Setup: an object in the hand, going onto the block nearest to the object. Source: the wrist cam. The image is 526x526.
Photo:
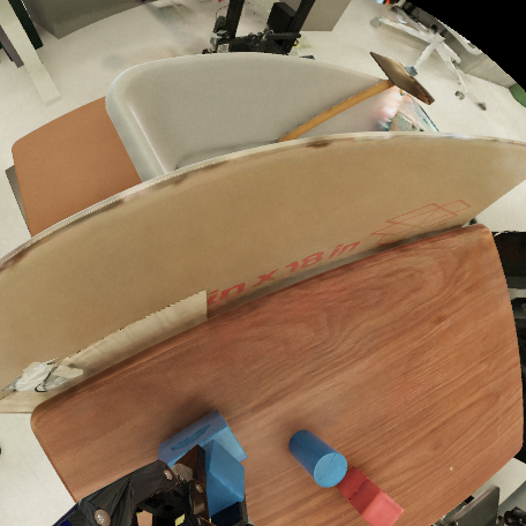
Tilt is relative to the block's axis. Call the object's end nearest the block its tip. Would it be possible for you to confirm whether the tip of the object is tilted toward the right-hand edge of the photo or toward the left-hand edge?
It is tilted toward the right-hand edge.

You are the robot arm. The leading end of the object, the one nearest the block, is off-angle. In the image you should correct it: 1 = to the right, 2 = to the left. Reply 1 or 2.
2

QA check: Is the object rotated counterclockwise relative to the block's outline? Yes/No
Yes

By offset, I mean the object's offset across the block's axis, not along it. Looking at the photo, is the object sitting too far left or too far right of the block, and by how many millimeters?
Too far right, 6 mm

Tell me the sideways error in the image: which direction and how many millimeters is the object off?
Right, 6 mm

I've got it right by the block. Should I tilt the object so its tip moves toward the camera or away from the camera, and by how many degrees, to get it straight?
Tip away from the camera, 15°

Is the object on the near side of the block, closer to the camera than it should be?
Yes

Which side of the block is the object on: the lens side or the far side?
the lens side

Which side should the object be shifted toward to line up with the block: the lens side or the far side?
the far side
